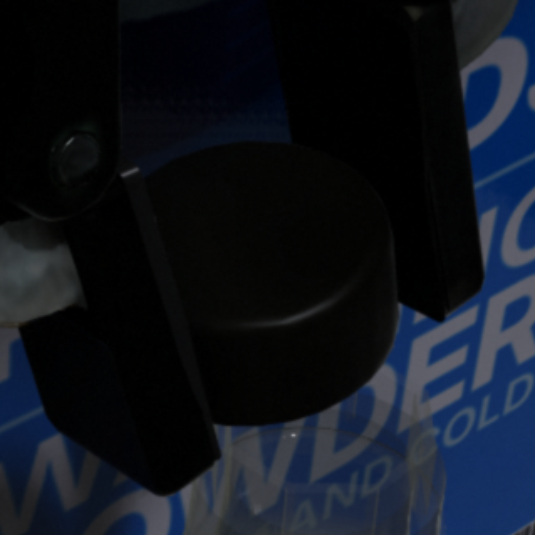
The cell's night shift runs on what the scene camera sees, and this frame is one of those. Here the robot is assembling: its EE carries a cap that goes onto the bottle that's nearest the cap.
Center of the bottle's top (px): (324, 417)
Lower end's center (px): (255, 323)
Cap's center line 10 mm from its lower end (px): (247, 252)
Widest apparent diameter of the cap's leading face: 287 px
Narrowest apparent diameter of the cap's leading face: 200 px
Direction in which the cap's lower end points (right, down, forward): [0.07, 0.65, 0.76]
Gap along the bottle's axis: 9 mm
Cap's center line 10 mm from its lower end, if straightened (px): (262, 247)
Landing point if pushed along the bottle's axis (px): (248, 391)
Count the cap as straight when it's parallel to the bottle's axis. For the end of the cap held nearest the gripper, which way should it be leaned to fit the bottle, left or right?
right
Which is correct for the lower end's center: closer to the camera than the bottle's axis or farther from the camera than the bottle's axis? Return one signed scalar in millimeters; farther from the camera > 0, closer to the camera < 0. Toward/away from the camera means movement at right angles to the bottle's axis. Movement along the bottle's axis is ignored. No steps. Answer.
3
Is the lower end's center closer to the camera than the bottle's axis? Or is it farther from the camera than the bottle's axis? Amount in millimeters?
3 mm farther
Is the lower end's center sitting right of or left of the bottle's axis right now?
Left
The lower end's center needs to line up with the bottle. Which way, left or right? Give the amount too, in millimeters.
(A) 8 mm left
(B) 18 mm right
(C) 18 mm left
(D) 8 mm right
D
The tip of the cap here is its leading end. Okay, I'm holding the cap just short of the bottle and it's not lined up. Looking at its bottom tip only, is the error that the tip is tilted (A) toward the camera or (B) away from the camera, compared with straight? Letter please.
B
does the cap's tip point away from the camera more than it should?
yes
